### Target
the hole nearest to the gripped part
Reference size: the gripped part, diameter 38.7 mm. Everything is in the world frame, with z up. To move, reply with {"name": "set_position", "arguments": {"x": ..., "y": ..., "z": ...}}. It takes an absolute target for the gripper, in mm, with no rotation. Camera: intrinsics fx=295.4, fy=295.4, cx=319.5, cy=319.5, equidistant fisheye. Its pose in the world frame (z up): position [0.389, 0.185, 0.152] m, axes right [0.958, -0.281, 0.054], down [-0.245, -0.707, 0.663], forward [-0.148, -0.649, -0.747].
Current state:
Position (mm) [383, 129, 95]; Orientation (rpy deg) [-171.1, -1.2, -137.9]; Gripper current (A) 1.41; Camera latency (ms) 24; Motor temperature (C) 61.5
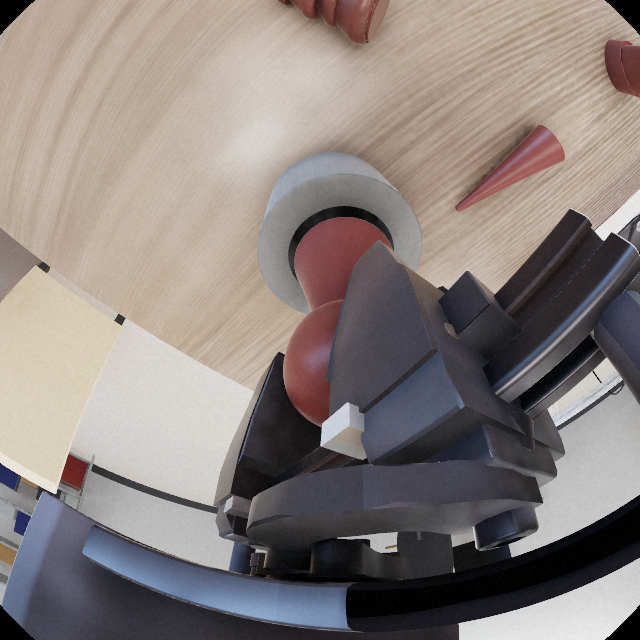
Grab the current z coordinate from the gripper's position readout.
95
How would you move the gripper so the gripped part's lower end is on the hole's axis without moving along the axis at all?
{"name": "set_position", "arguments": {"x": 383, "y": 129, "z": 95}}
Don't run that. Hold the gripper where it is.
{"name": "set_position", "arguments": {"x": 383, "y": 129, "z": 95}}
